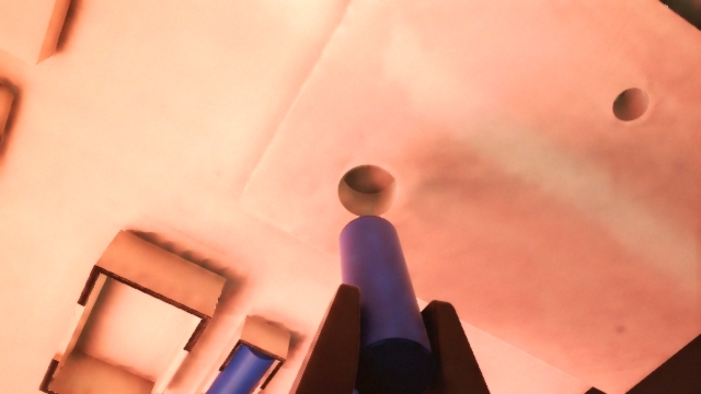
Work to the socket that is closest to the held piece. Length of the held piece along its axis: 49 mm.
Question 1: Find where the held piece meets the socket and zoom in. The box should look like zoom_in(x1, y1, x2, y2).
zoom_in(200, 74, 520, 394)
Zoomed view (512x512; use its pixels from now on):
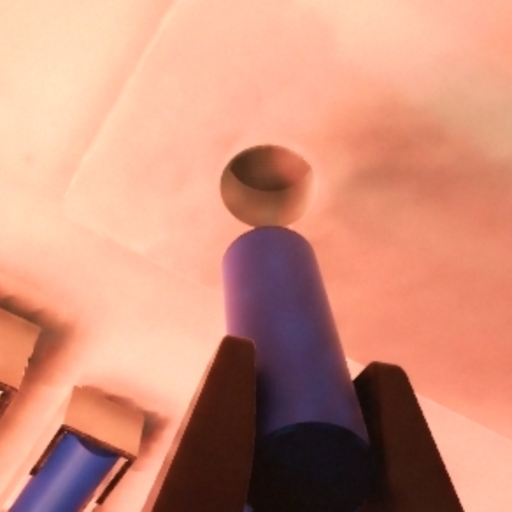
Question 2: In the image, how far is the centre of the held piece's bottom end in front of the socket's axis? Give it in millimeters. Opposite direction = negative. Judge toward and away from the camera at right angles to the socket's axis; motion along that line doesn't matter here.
-3.6
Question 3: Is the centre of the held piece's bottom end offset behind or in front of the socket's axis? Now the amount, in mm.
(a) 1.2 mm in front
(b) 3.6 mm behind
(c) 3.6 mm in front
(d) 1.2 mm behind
b
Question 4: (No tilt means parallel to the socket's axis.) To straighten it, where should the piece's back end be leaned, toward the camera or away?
It should be leaned away from the camera.
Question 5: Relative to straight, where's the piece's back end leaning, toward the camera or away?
It's leaning toward the camera.
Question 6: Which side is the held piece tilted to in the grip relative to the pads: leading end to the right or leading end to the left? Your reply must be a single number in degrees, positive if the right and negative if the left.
0.5
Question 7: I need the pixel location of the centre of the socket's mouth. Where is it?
x=268, y=188
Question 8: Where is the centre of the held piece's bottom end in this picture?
x=269, y=267
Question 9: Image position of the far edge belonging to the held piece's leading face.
x=268, y=309
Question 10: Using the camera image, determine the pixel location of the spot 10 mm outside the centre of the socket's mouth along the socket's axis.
x=267, y=216
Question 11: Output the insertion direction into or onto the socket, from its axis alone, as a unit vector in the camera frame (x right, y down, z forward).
[0.05, -0.50, 0.87]
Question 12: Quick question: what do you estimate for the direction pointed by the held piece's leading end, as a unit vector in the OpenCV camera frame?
[-0.06, -0.42, 0.91]
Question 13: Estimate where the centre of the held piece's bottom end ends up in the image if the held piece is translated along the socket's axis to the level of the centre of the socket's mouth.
x=271, y=205
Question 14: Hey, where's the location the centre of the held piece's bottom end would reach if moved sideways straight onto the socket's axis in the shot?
x=266, y=248
